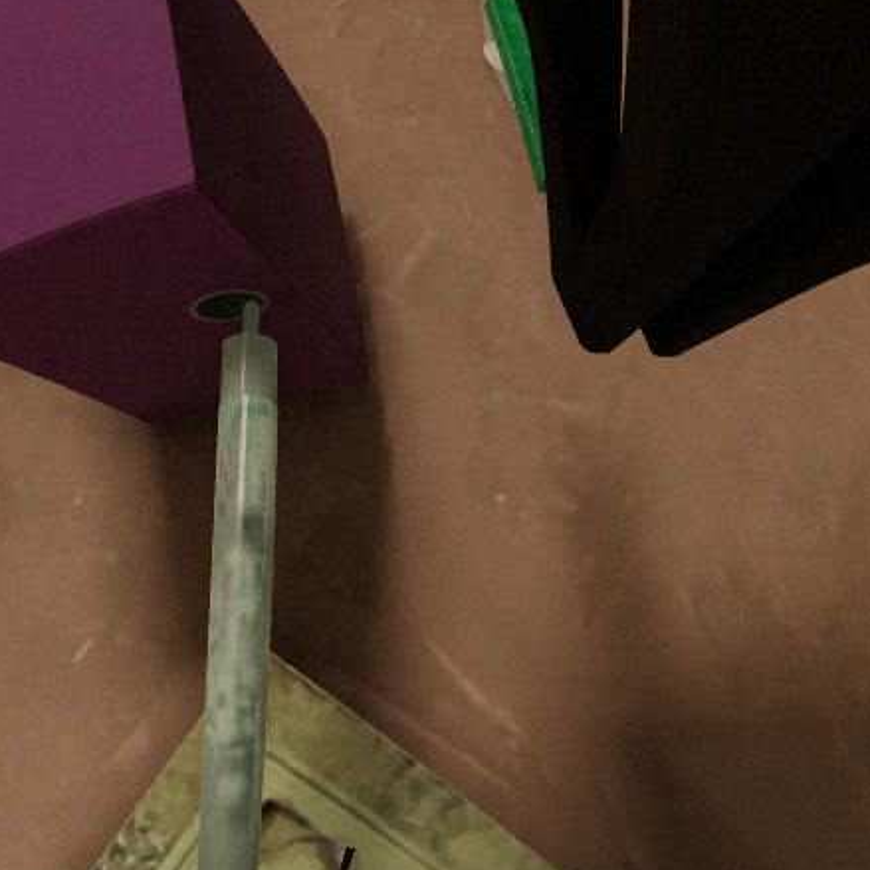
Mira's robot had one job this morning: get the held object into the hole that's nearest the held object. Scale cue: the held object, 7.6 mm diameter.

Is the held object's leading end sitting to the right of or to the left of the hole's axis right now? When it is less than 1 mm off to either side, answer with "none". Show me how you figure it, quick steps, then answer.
Leading end at x=251, y=301, hole at x=229, y=306
Gap along the axis ≈ 3.2 mm
Pushed straight in, it lands at x=248, y=282
Its miss has a component of 22.1 px to the right
Scale that way ≈ 7.12 px/mm
Offset = 22.1 / 7.12 = 3.1 mm
Answer: Right
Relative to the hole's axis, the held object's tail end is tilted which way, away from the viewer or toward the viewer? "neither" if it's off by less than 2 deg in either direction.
Toward
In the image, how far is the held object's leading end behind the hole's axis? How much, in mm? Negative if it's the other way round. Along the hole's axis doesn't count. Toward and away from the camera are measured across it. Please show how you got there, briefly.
Leading end at x=251, y=301, hole at x=229, y=306
Gap along the axis ≈ 3.2 mm
Pushed straight in, it lands at x=248, y=282
Its miss has a component of 22.0 px toward the viewer
Scale that way ≈ 2.79 px/mm
Offset = 22.0 / 2.79 = 7.9 mm
Answer: -7.9
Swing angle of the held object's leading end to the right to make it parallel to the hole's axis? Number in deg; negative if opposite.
-8
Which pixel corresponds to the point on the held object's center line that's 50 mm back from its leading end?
x=238, y=658
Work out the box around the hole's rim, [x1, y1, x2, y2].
[195, 292, 263, 319]
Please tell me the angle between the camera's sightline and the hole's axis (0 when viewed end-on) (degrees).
66 deg
